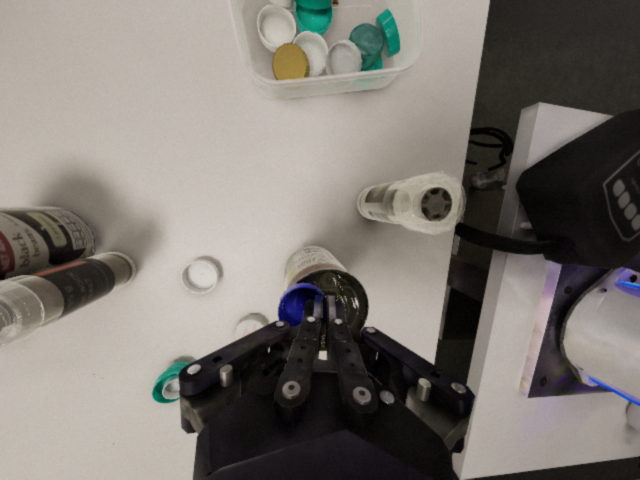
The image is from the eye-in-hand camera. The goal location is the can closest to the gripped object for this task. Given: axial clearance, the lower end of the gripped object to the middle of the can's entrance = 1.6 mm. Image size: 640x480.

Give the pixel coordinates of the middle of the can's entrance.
[327, 311]
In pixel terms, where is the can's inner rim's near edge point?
[315, 272]
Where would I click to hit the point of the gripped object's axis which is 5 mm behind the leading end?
[303, 307]
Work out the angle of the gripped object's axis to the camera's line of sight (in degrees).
26 degrees
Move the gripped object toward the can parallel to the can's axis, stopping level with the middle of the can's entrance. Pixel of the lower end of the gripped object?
[302, 303]
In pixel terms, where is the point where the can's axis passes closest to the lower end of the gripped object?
[327, 312]
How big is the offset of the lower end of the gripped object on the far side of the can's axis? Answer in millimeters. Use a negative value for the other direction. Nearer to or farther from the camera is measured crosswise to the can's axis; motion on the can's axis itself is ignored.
-14
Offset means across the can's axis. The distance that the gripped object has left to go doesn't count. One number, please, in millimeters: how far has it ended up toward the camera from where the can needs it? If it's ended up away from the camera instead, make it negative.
+14 mm
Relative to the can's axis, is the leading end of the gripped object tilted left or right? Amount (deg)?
0 degrees
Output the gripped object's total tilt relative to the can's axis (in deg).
0 degrees
